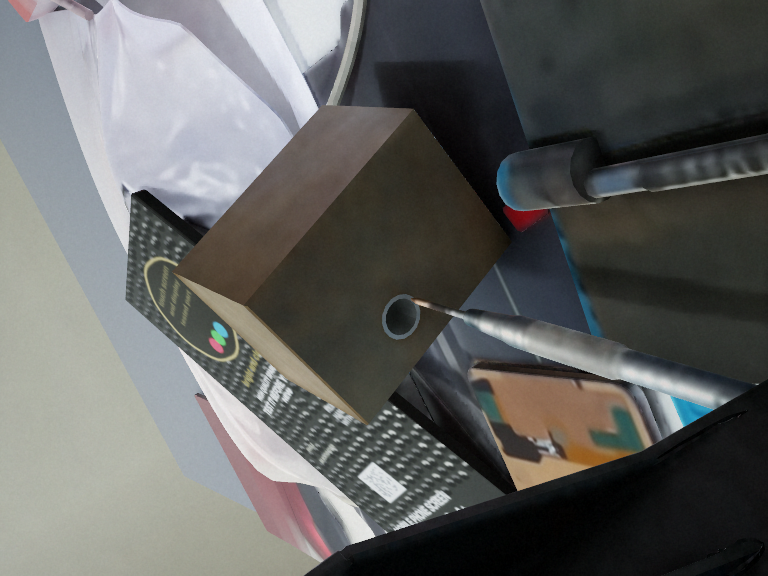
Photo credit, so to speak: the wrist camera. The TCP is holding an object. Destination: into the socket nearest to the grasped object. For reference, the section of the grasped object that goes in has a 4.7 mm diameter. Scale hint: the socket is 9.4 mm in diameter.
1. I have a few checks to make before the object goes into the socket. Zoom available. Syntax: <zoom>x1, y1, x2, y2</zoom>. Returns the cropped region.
<zoom>350, 200, 500, 350</zoom>
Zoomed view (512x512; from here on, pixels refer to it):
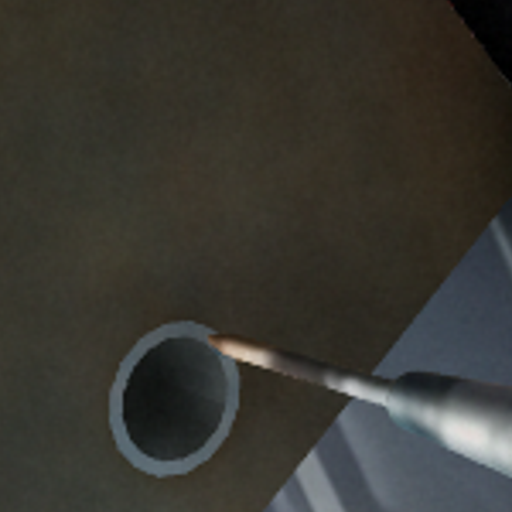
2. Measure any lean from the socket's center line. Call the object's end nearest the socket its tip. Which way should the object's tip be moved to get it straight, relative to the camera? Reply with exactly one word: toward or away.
toward
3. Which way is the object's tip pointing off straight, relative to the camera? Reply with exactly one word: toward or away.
away
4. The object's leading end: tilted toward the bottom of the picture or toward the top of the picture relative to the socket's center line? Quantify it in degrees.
1 degree down
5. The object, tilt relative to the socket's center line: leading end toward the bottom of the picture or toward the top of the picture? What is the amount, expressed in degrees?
1 degree down
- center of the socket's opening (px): (175, 399)
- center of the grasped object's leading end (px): (209, 338)
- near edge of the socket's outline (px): (126, 382)
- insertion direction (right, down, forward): [-0.55, -0.19, 0.81]
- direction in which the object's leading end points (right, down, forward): [-0.52, -0.15, 0.84]
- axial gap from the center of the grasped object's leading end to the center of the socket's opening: 2.0 mm
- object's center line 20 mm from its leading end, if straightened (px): (377, 395)
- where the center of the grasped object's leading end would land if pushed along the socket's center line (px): (194, 332)
